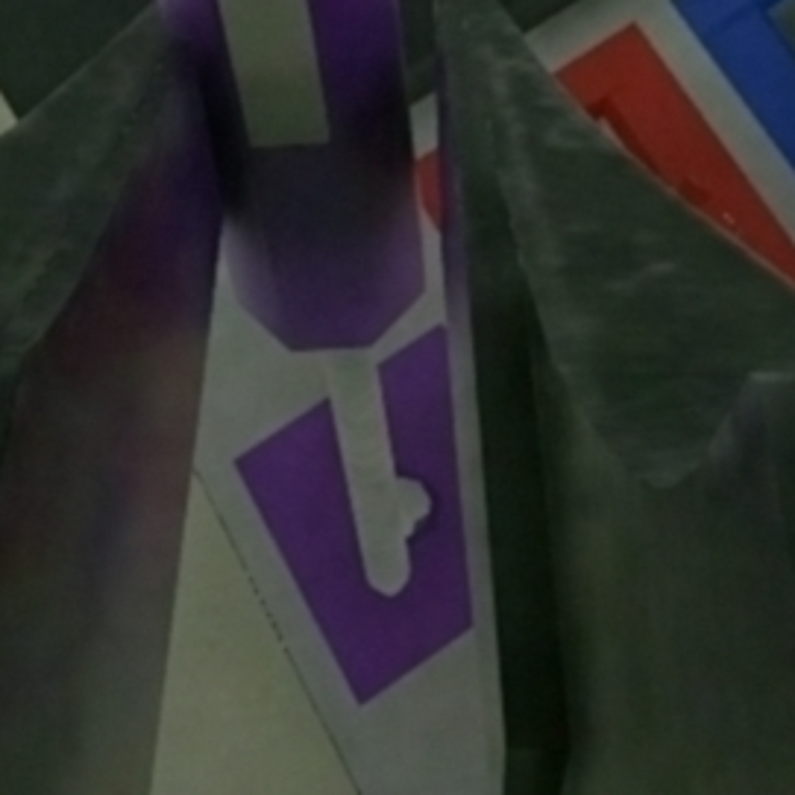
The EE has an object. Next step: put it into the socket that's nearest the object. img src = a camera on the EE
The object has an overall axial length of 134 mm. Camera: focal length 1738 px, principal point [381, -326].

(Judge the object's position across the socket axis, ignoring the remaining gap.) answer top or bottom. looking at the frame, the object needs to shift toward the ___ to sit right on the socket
top
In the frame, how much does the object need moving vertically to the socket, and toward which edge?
10.0 mm, toward the top edge
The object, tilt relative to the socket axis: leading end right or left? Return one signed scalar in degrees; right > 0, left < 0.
+1
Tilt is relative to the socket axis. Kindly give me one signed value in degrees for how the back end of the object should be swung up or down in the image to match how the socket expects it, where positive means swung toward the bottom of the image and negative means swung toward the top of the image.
+20°
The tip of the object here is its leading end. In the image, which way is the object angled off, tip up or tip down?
Tip down
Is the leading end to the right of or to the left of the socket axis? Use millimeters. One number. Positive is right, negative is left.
+0.3
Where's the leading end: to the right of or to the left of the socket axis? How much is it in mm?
0.3 mm right
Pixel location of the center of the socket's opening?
[402, 505]
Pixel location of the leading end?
[390, 583]
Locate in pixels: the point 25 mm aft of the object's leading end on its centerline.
[373, 488]
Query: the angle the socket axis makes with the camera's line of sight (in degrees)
5
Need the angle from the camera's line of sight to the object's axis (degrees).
22
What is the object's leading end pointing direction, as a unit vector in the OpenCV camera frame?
[0.08, 0.75, 0.65]
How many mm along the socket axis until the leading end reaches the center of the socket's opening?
Can't tell exactly from nearly end-on: probably 23 to 50 mm. A side view would settle it.
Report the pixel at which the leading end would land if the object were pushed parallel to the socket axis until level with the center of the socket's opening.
[405, 589]
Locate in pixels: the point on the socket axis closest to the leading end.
[387, 489]
